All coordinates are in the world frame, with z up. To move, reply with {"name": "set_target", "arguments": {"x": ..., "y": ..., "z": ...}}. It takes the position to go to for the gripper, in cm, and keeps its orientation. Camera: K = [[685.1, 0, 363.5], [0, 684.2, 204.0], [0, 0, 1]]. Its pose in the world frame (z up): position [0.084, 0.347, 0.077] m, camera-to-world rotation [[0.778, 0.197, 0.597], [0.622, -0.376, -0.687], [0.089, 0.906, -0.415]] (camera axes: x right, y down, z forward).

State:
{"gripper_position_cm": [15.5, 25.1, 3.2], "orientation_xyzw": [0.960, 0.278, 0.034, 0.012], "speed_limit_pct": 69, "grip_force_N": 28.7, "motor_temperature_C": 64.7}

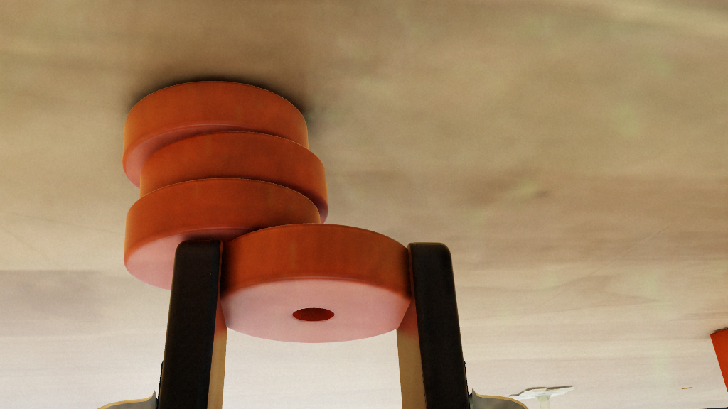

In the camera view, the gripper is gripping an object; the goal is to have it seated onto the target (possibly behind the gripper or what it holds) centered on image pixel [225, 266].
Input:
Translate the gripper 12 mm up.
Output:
{"name": "set_target", "arguments": {"x": 15.5, "y": 25.1, "z": 4.4}}
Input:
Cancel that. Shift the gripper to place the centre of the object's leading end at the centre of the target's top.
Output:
{"name": "set_target", "arguments": {"x": 14.3, "y": 23.8, "z": 3.0}}
